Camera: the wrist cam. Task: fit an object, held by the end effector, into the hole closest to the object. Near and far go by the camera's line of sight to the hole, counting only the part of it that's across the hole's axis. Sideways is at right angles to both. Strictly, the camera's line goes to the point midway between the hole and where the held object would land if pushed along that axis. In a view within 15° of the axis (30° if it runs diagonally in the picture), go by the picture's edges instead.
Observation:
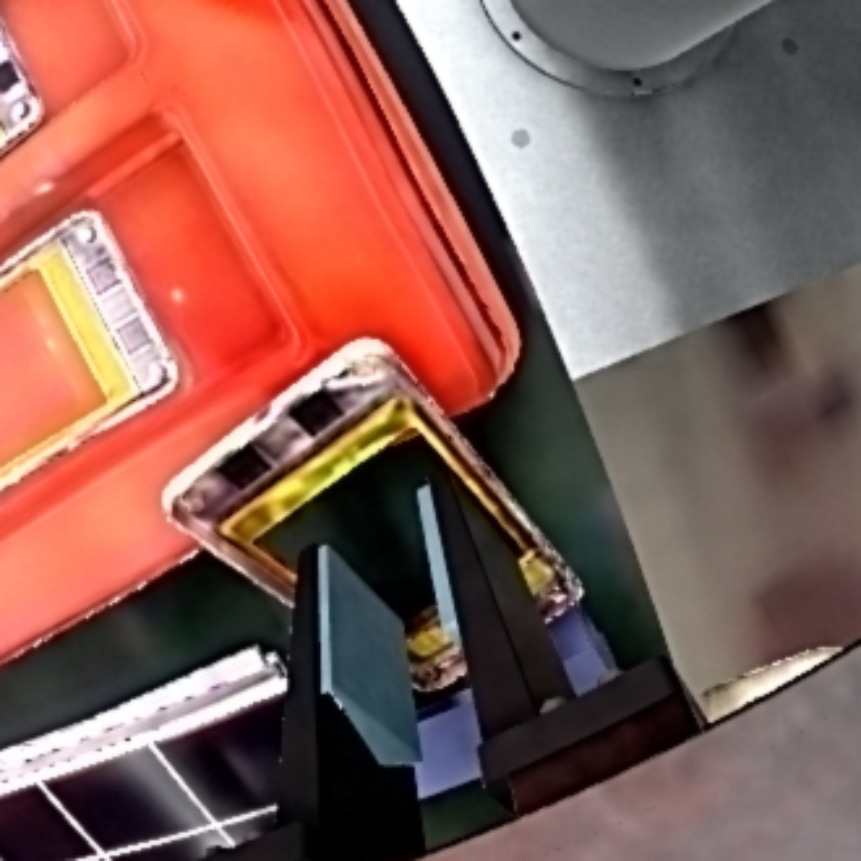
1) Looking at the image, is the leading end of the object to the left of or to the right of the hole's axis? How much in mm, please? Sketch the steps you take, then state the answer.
Leading end at (503, 641), hole at (444, 683)
Gap along the axis ≈ 10.0 mm
Pushed straight in, it lands at (517, 658)
Its miss has a component of 71.7 px to the right
Scale that way ≈ 3.76 px/mm
Offset = 71.7 / 3.76 = 19.1 mm
Answer: 19.1 mm right

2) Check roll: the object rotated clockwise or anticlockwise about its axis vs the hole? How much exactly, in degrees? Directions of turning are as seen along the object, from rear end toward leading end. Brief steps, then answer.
Across its leading end, its midline runs from (430, 686) to (579, 591)
Matched to the hole, that would run from (427, 678) to (583, 600)
So it's rolled about 7° anticlockwise
Answer: 7 degrees anticlockwise

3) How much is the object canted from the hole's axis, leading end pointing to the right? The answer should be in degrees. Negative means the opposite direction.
6

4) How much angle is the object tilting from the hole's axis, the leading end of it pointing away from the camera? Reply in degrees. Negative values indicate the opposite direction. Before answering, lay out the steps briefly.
Leading end at (503, 641)
50 mm back along its center line: (399, 549)
If it were straight, that would be at (415, 526)
The difference has a component of 5.7 px nearer to the camera
At about 3.37 px/mm, that's 5.7 / 3.37 = 1.7 mm
Its rear end leans asin(1.7 / 50) = 2° that way, so its leading end points further from the camera
Answer: 2

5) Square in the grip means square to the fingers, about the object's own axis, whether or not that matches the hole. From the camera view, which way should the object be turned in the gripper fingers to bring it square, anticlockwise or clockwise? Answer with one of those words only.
clockwise

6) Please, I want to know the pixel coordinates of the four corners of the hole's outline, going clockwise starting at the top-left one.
(357, 705), (529, 631), (538, 658), (361, 731)

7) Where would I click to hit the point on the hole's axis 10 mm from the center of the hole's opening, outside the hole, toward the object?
(427, 667)

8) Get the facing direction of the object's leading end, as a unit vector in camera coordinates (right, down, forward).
[0.48, 0.52, 0.70]

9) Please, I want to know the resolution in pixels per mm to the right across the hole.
3.7
